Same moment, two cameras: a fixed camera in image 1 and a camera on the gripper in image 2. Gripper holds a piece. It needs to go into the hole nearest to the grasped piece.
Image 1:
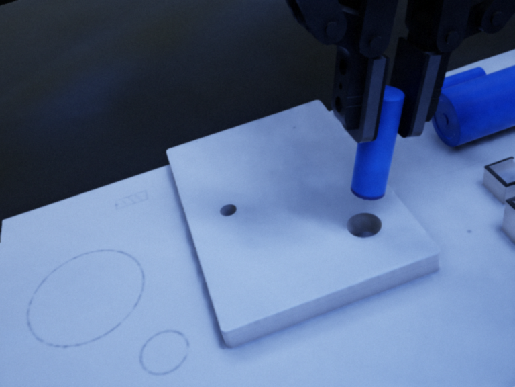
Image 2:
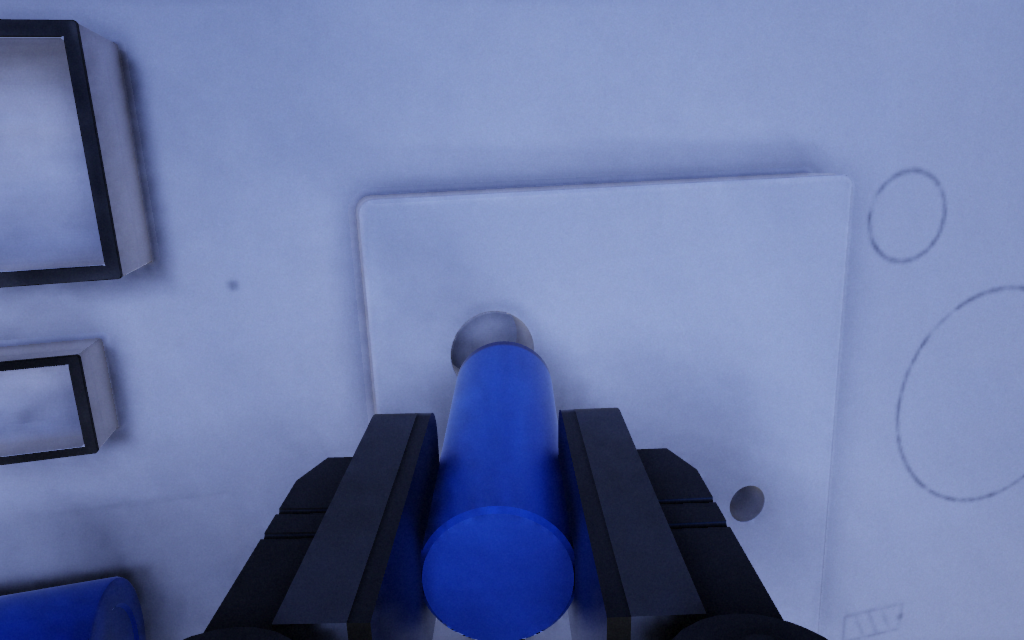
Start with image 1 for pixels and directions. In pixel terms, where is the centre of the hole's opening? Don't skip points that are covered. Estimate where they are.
[364, 224]
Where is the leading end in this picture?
[367, 191]
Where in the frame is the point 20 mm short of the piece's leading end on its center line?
[374, 153]
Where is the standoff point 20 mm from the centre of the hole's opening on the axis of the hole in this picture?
[361, 194]
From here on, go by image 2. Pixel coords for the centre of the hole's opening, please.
[493, 353]
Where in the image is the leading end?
[504, 385]
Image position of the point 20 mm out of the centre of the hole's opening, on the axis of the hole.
[518, 383]
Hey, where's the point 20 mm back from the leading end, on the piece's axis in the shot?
[502, 440]
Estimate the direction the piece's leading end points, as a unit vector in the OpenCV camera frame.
[0.00, -0.29, 0.96]
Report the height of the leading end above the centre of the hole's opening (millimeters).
21
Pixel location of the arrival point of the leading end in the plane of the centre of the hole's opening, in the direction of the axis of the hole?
[478, 352]
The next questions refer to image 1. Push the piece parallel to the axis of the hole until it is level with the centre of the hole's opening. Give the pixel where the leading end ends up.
[369, 223]
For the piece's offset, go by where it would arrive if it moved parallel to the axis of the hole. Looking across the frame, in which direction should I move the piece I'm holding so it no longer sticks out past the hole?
To the left.
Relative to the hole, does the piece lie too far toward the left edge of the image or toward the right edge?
It lies too far toward the right edge.
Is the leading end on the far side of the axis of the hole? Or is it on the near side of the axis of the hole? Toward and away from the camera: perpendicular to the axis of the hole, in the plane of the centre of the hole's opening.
Far side
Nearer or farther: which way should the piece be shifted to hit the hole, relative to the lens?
Nearer
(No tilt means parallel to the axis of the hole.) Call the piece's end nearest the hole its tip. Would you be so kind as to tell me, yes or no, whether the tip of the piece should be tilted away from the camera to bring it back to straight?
Yes
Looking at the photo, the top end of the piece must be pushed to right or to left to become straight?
left
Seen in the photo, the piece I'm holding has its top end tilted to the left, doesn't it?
No
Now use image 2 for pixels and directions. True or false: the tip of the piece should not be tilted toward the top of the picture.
True
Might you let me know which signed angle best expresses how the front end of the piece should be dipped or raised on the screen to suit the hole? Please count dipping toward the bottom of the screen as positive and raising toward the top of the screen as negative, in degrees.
+4.1°
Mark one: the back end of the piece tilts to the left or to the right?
left
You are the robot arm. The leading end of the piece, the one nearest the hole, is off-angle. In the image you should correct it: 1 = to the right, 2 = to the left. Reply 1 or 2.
2
